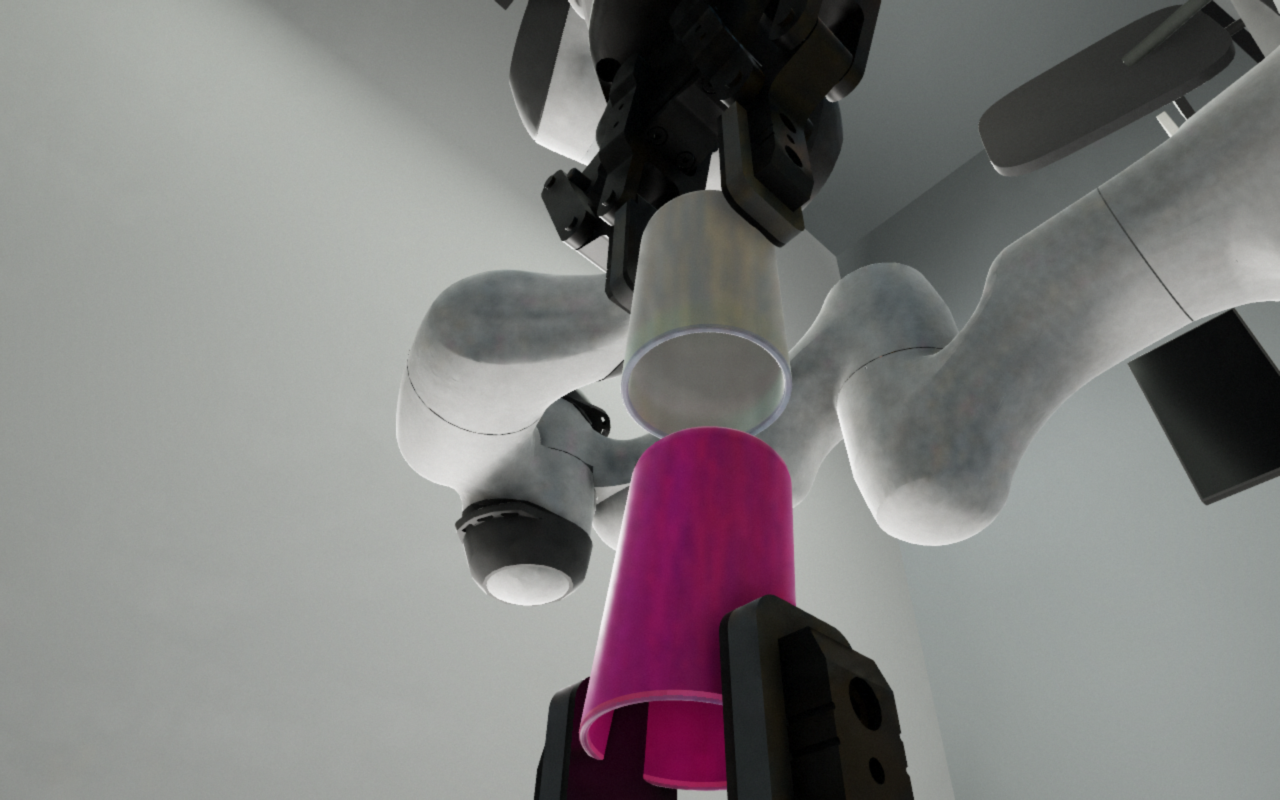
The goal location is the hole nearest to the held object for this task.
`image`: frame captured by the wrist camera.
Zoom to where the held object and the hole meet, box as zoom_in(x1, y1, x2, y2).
zoom_in(390, 60, 1130, 800)
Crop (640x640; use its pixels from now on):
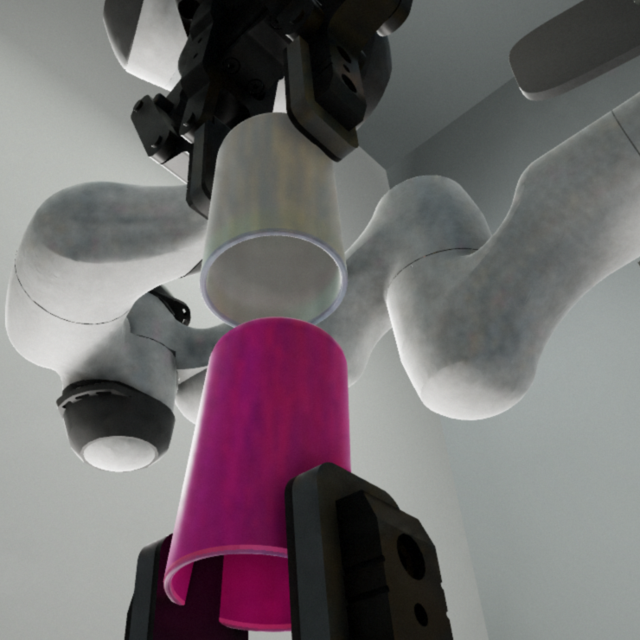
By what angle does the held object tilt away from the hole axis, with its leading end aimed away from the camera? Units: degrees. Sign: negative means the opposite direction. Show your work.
If it were straight, the held object would be seen about 51° from end-on
It's seen about 49° from end-on
Its back end leans 51 - 49 = 2° nearer to the camera, so its leading end points further from the camera
=> 2
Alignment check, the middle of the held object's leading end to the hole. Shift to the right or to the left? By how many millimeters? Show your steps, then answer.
Leading end at (278, 354), hole at (273, 287)
Gap along the axis ≈ 22.5 mm
Pushed straight in, it lands at (275, 282)
Its miss has a component of 2.3 px to the right
Scale that way ≈ 4.14 px/mm
Offset = 2.3 / 4.14 = 0.6 mm
=> 0.6 mm left
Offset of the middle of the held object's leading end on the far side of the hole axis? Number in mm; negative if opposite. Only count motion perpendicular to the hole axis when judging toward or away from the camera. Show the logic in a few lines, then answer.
Leading end at (278, 354), hole at (273, 287)
Gap along the axis ≈ 22.5 mm
Pushed straight in, it lands at (275, 282)
Its miss has a component of 4.4 px nearer to the camera
Scale that way ≈ 2.91 px/mm
Offset = 4.4 / 2.91 = 1.5 mm
=> -1.5
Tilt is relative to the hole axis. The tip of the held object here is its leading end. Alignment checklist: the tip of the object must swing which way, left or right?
left
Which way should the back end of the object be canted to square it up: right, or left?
It should be canted right.
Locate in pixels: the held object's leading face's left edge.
(216, 354)
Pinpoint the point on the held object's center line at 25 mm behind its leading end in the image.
(275, 452)
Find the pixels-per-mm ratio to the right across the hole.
4.1
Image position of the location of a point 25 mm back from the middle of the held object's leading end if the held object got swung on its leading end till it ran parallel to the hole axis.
(282, 454)
